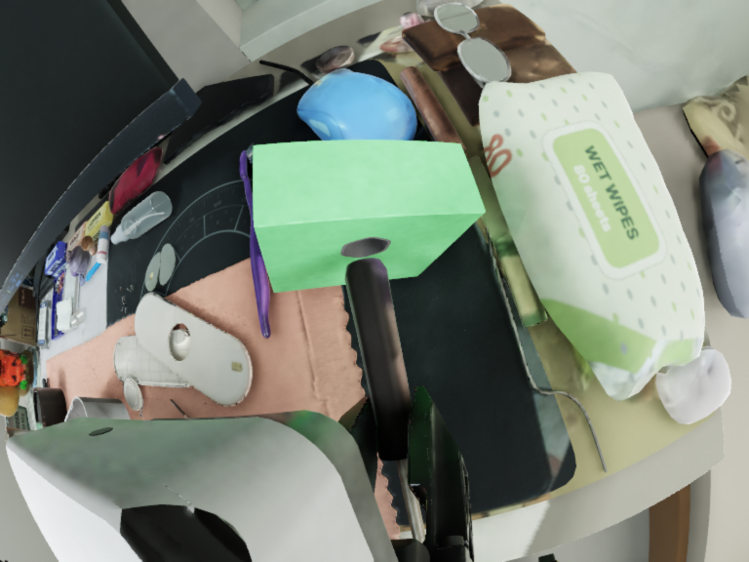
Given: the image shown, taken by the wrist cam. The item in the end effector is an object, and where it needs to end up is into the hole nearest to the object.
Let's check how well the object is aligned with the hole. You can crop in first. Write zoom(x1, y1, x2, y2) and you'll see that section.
zoom(250, 200, 460, 410)
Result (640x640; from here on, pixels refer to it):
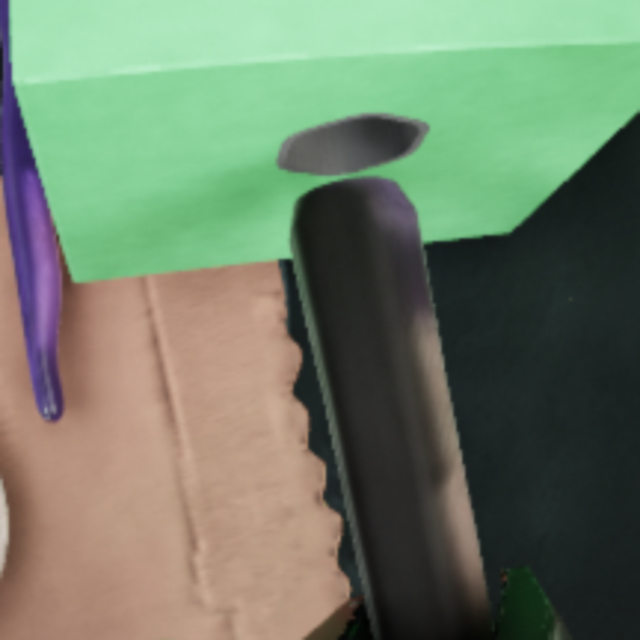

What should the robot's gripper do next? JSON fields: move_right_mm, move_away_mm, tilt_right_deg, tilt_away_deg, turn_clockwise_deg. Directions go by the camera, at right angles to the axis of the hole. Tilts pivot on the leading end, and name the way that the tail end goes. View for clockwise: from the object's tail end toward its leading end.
{"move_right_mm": 2.2, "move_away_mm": 0.3, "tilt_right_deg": -1, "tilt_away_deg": 2, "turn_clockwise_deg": 0}
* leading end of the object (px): (345, 189)
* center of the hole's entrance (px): (352, 146)
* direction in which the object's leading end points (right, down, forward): [-0.19, -0.94, 0.29]
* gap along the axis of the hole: 7 mm
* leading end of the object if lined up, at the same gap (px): (359, 187)
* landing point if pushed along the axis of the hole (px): (337, 148)
